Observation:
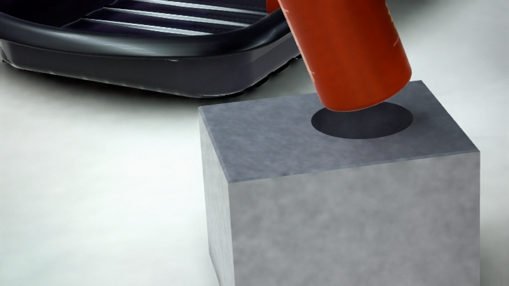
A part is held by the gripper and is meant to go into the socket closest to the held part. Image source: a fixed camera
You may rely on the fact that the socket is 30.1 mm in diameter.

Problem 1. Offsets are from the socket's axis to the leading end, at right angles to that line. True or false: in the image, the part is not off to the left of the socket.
True
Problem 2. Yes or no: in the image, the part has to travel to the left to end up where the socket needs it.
Yes
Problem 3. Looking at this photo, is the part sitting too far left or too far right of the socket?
It's sitting too far right.
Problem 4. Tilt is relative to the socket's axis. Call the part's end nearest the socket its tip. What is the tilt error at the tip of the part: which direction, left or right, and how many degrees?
Right, 18.4°
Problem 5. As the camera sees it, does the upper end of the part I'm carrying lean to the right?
No
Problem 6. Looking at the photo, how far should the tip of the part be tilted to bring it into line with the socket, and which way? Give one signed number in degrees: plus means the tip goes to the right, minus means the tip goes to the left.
-18.4°
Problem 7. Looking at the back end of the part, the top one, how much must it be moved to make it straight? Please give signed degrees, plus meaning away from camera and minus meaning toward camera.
+3.2°
